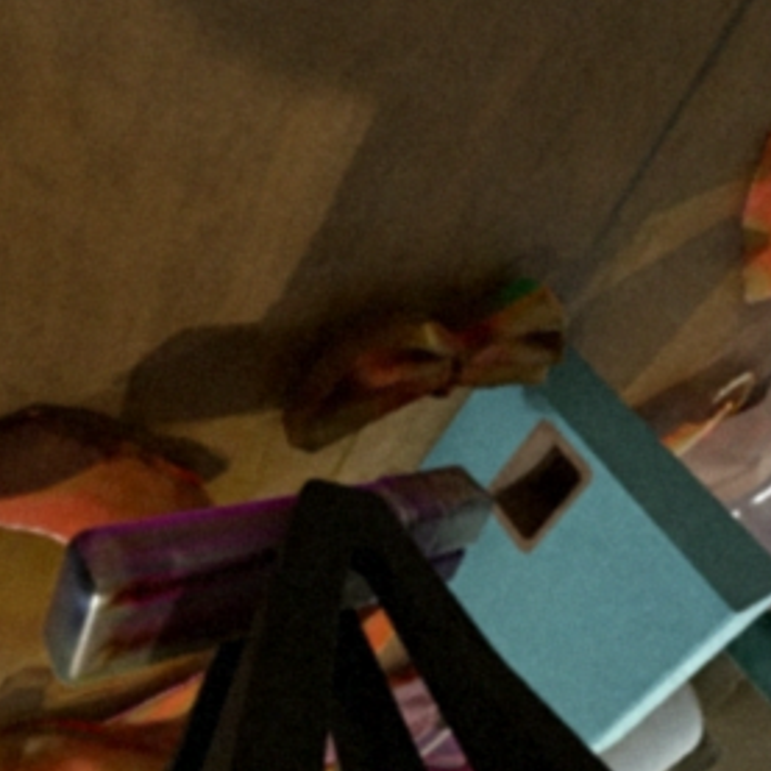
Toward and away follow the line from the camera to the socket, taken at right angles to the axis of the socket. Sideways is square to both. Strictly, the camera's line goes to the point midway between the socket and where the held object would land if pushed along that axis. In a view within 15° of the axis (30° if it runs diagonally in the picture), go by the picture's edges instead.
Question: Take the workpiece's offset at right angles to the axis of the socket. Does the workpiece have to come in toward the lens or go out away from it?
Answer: out

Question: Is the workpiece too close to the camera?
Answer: Yes.

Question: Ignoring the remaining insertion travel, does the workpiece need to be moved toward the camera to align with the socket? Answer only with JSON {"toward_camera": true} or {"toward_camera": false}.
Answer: {"toward_camera": false}

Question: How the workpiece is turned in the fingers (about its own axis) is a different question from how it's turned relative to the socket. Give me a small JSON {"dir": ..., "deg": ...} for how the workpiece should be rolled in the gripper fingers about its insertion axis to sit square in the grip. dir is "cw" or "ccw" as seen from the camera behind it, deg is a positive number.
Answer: {"dir": "cw", "deg": 13}

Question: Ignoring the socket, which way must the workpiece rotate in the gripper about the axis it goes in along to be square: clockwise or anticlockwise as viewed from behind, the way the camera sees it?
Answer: clockwise

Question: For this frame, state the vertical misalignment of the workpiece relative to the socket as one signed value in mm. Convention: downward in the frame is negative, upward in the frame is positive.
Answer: -3 mm

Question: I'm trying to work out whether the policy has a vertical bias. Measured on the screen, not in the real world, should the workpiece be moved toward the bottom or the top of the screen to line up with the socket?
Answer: Top

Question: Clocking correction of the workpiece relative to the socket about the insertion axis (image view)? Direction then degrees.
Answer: CW 11 deg

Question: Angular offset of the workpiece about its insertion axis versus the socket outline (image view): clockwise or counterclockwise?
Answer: counterclockwise

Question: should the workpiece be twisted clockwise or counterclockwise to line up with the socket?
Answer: clockwise

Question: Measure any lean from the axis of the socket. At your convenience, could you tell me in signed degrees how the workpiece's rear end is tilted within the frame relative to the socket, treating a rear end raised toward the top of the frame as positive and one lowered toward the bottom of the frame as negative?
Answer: +2°

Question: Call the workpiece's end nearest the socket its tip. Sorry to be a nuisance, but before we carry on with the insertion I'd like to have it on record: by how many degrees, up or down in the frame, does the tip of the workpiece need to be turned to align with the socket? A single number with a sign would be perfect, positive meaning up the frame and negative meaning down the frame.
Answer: +2°
